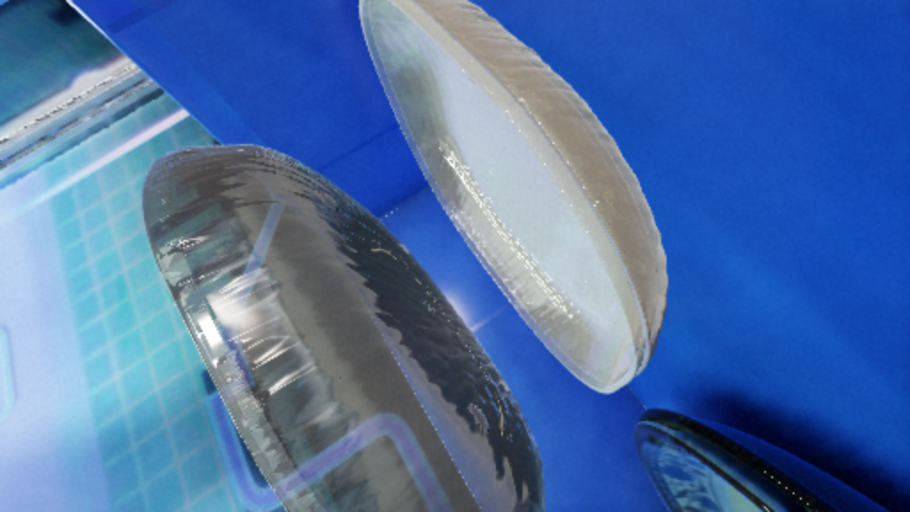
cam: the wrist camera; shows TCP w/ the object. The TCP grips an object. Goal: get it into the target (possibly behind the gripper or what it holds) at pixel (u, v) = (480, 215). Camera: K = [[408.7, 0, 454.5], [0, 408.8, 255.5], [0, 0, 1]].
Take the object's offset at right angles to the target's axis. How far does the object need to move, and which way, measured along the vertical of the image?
16.4 mm toward the top
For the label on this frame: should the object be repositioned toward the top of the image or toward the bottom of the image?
Top
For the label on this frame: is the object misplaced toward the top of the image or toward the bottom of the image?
Bottom
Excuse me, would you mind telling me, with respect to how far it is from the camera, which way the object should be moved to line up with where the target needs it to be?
Farther from the camera
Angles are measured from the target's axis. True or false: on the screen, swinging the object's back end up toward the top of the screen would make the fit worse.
False
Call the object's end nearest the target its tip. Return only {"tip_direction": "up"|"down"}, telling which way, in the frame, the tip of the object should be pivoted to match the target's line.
{"tip_direction": "down"}
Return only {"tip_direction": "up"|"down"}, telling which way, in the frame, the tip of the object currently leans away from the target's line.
{"tip_direction": "up"}
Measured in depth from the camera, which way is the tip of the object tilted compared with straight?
Toward the camera
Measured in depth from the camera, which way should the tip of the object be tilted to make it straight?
Away from the camera
